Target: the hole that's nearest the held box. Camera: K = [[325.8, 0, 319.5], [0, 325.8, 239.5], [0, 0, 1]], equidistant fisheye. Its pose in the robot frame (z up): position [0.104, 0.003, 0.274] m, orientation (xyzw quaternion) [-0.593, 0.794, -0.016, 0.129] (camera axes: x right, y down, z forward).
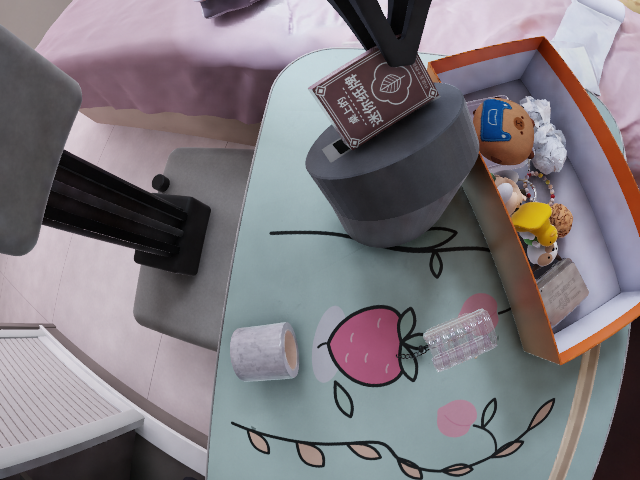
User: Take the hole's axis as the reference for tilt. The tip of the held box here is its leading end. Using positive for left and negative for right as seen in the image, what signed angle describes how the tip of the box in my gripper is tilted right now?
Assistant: -3°
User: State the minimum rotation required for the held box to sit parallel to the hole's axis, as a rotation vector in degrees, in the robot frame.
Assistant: [2, -4, -1]
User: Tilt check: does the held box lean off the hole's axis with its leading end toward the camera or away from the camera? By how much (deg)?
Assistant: Toward, 4°
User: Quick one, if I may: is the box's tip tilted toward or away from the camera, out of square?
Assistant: Toward
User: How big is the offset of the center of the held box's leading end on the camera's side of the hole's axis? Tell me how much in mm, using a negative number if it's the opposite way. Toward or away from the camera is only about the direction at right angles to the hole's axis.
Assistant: 11
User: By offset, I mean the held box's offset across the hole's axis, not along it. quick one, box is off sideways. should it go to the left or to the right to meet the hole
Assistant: to the left
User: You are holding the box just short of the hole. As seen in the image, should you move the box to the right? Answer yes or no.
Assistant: No
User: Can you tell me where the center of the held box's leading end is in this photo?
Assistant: (391, 119)
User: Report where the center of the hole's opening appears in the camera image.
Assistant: (379, 122)
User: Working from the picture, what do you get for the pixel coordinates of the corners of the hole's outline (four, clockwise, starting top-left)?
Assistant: (332, 144), (413, 95), (429, 101), (340, 154)
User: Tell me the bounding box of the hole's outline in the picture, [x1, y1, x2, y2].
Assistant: [332, 95, 429, 154]
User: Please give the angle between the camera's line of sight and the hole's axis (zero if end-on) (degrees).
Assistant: 69°
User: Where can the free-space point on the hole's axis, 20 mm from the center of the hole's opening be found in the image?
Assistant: (365, 95)
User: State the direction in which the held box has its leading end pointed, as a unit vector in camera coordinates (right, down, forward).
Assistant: [0.55, 0.69, 0.48]
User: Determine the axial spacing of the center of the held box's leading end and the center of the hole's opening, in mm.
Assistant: 3 mm
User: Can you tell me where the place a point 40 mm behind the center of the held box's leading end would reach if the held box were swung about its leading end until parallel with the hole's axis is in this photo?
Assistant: (359, 59)
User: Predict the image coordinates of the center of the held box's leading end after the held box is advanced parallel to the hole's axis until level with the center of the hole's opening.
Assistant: (393, 123)
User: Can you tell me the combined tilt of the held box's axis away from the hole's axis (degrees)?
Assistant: 5°
